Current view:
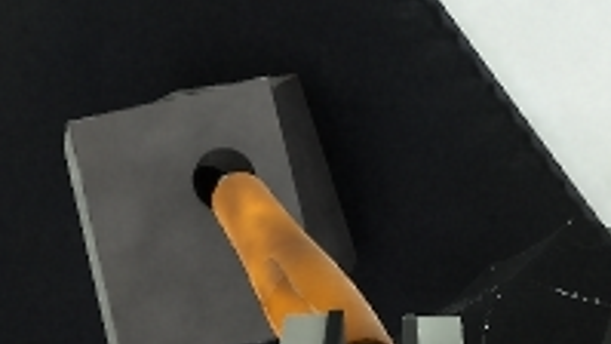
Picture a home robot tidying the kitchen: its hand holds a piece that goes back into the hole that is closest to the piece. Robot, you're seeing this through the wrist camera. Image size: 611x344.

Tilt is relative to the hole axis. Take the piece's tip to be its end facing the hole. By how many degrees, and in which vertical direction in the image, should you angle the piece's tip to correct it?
15° down
